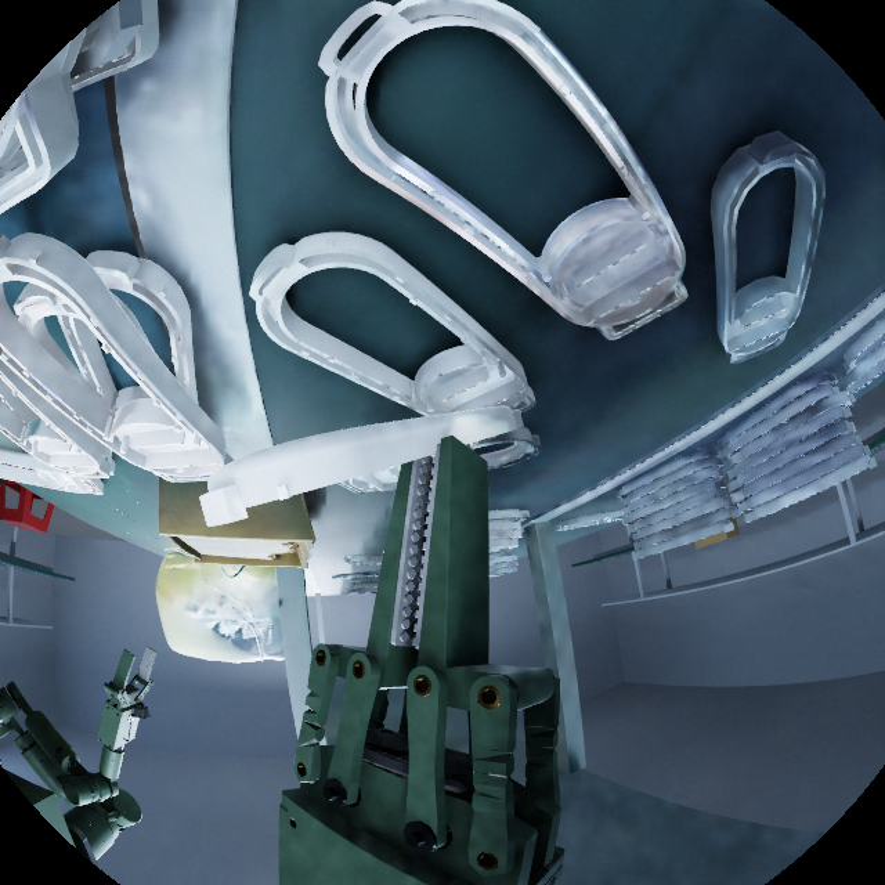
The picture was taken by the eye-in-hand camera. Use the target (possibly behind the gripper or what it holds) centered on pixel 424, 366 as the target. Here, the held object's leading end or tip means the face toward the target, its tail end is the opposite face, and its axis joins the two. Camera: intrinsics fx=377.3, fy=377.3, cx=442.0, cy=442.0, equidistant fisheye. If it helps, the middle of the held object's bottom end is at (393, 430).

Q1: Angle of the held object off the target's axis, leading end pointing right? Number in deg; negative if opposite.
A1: -10
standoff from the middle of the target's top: 34.6 mm

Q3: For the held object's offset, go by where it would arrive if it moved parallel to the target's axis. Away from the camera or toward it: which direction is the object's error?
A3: Toward the camera.
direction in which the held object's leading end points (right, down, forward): [-0.27, -0.96, 0.01]
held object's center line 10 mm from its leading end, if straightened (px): (395, 452)
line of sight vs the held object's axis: 86°

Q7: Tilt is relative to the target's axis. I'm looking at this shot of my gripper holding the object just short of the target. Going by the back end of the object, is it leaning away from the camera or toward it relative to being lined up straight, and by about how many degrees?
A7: Away from the camera, 23°
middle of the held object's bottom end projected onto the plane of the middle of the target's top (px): (389, 365)
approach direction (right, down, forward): [-0.12, -0.91, 0.40]
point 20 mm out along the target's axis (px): (428, 402)
